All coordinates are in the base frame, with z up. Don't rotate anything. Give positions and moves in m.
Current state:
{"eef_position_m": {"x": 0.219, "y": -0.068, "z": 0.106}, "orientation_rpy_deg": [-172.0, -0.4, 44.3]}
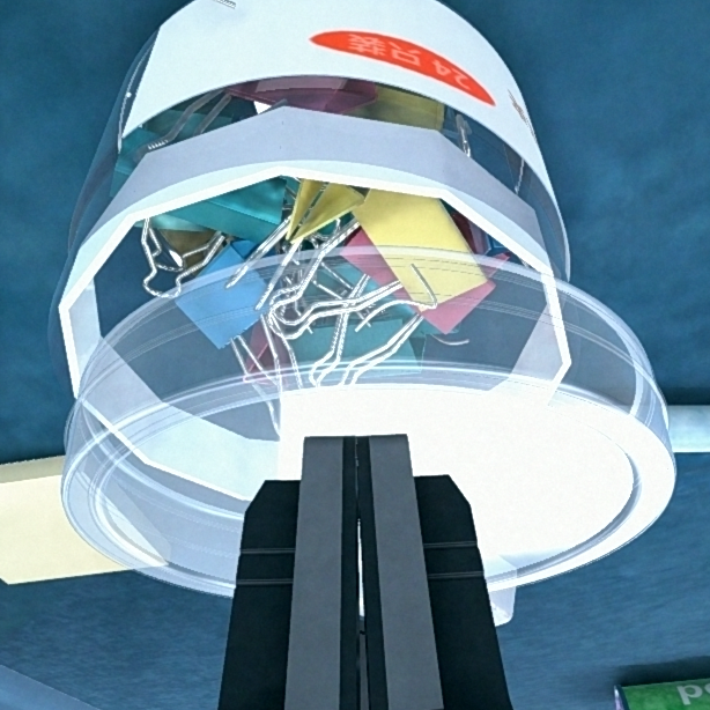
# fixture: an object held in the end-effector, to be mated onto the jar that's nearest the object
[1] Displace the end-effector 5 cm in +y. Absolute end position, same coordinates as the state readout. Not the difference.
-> {"x": 0.219, "y": -0.018, "z": 0.106}
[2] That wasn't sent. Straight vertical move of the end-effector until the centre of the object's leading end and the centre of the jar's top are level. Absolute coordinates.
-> {"x": 0.219, "y": -0.068, "z": 0.099}
